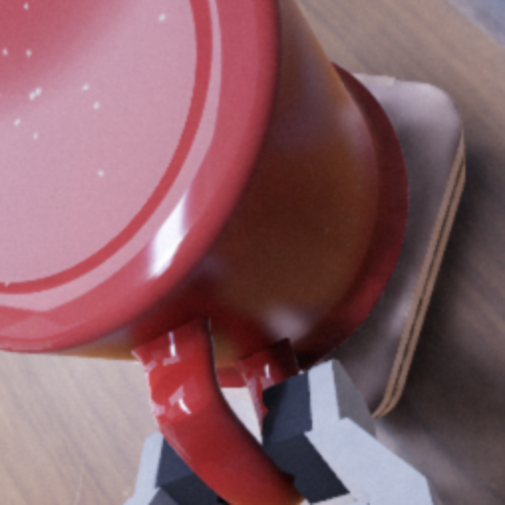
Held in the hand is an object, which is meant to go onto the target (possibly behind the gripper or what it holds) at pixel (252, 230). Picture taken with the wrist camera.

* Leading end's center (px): (232,217)
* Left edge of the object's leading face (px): (93,235)
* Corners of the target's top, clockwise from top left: (165,69), (449,100), (354,419), (94,333)
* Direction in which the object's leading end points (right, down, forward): [0.43, 0.06, 0.90]
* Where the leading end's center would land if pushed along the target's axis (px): (251,230)

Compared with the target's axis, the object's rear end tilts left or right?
Left
